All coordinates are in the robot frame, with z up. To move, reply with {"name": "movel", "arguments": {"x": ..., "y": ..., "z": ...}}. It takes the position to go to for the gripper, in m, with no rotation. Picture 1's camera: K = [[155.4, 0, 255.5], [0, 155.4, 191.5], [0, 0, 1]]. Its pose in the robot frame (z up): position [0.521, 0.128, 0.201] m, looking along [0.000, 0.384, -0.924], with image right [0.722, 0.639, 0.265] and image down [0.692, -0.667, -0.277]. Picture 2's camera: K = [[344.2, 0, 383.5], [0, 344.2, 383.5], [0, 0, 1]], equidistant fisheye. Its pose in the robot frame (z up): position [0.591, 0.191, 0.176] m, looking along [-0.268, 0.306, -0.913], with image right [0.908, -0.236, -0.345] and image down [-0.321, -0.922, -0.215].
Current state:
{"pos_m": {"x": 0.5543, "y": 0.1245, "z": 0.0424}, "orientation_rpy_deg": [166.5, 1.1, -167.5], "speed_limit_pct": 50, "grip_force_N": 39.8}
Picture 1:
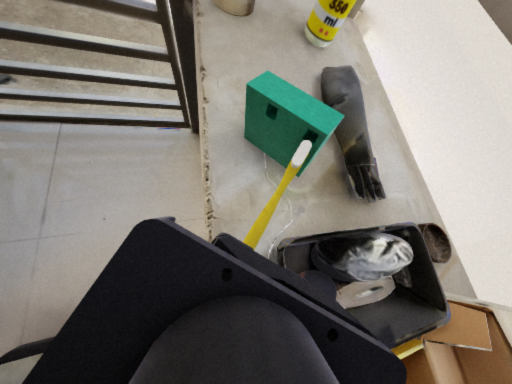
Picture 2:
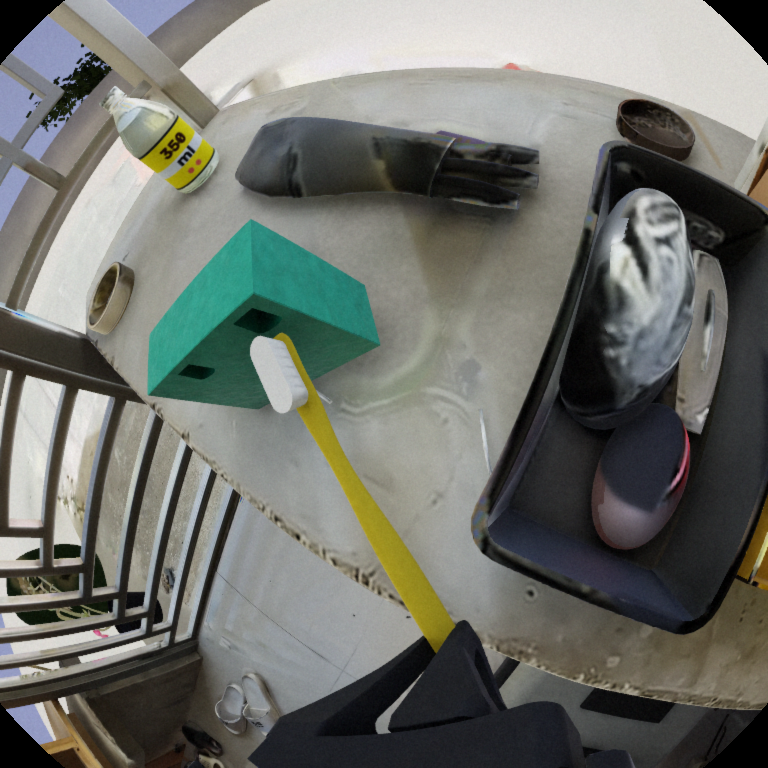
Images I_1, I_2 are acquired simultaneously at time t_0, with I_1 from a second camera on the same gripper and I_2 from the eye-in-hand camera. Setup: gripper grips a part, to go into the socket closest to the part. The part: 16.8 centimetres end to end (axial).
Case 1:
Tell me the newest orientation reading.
[166.5, 1.1, -167.5]
